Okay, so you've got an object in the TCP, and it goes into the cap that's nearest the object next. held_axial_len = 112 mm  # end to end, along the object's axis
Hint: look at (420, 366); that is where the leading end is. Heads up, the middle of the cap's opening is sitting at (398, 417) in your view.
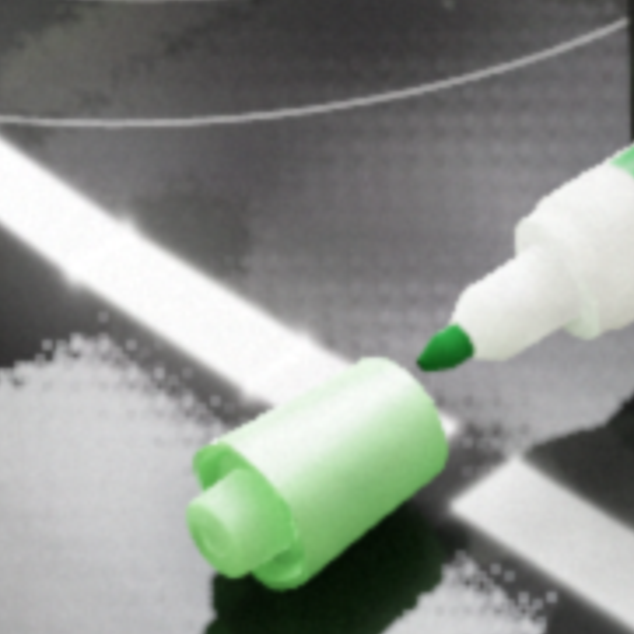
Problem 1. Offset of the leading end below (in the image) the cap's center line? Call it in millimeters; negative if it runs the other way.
-3.5

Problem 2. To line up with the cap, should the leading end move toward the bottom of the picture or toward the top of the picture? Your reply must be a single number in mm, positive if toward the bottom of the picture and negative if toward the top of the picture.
3.5

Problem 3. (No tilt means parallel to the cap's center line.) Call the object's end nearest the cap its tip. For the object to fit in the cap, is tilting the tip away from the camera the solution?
No

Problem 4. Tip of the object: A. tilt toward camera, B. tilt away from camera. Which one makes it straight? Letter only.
A

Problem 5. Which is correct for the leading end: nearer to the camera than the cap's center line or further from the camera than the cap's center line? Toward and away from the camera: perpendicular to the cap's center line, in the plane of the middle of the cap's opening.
nearer

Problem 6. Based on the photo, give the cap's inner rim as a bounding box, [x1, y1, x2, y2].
[356, 362, 442, 471]

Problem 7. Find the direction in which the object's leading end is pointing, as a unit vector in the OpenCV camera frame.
[-0.83, 0.53, -0.15]

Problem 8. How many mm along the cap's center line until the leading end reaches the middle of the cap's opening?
3.9 mm

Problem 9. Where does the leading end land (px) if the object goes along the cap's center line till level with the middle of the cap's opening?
(395, 382)

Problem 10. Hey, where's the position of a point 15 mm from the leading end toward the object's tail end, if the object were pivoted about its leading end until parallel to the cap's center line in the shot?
(512, 306)
